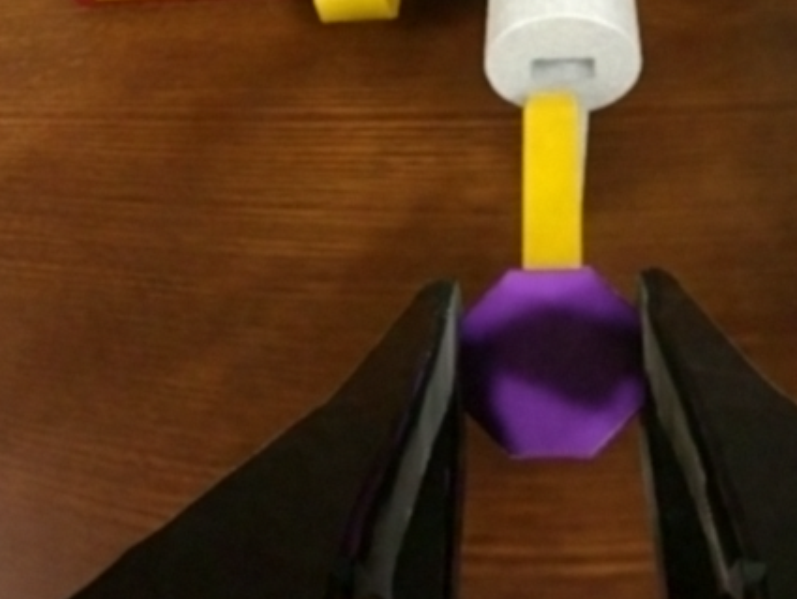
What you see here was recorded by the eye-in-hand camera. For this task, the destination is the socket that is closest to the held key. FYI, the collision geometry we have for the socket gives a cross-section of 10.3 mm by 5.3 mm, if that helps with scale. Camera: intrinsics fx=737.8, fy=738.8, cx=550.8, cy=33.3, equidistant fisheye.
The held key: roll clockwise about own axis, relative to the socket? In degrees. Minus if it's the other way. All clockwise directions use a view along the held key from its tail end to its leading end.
-6

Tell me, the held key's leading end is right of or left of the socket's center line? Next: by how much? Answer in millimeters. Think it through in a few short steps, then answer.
Leading end at (551, 94), socket at (563, 69)
Gap along the axis ≈ 4.9 mm
Pushed straight in, it lands at (551, 69)
Its miss has a component of 12.1 px left
Scale that way ≈ 6.34 px/mm
Offset = 12.1 / 6.34 = 1.9 mm
So: 1.9 mm left

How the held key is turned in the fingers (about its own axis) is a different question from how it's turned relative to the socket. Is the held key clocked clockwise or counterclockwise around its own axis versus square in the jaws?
Counterclockwise

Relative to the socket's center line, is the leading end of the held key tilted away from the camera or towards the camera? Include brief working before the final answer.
If it were straight, the held key would be seen about 53° from end-on
It's seen about 66° from end-on
Its tail end leans 66 - 53 = 13° away from the camera, so its leading end points towards the camera
So: Towards

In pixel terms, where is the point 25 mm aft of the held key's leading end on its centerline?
(552, 255)

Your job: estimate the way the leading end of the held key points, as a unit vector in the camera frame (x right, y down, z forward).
[-0.01, -0.88, 0.47]

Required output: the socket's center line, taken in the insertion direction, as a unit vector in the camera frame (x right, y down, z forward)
[-0.01, -0.75, 0.66]

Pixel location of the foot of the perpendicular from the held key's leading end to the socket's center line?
(563, 93)
